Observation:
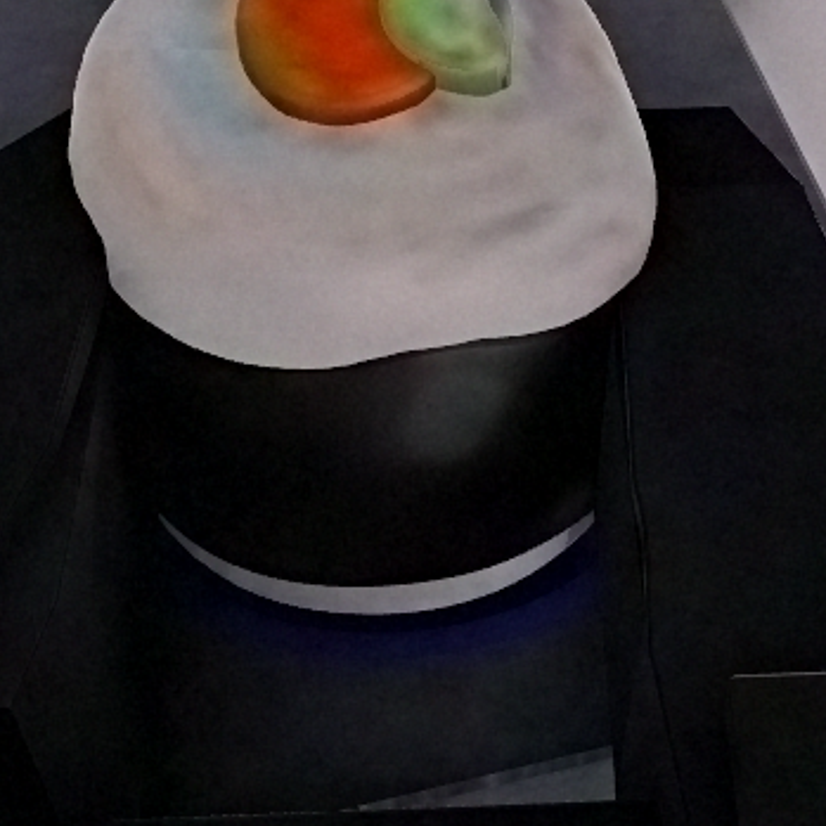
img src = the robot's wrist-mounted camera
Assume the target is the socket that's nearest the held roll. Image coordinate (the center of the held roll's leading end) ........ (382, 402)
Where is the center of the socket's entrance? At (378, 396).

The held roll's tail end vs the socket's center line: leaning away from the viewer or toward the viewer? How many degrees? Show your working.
If it were straight, the held roll would be seen about 32° from end-on
It's seen about 34° from end-on
Its tail end leans 34 - 32 = 2° away from the viewer, so its leading end points toward the viewer
So: 2° away
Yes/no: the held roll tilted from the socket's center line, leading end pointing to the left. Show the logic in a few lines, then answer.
Leading end at (382, 402)
30 mm back along its center line: (367, 106)
If it were straight, that would be at (434, 121)
The difference has a component of 68.7 px to the left
At about 17.27 px/mm, that's 68.7 / 17.27 = 4.0 mm
Its tail end leans asin(4.0 / 30) = 8° that way, so its leading end points to the right
So: No
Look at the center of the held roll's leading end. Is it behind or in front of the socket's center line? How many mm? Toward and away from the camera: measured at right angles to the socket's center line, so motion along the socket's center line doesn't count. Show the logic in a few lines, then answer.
Leading end at (382, 402), socket at (378, 396)
Gap along the axis ≈ 2.5 mm
Pushed straight in, it lands at (378, 422)
Its miss has a component of 25.1 px toward the viewer
Scale that way ≈ 12.48 px/mm
Offset = 25.1 / 12.48 = 2.0 mm
So: 2.0 mm in front
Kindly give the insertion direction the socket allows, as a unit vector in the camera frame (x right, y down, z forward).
[-0.14, 0.71, 0.69]
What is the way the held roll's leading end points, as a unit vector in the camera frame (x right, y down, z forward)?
[-0.01, 0.74, 0.67]
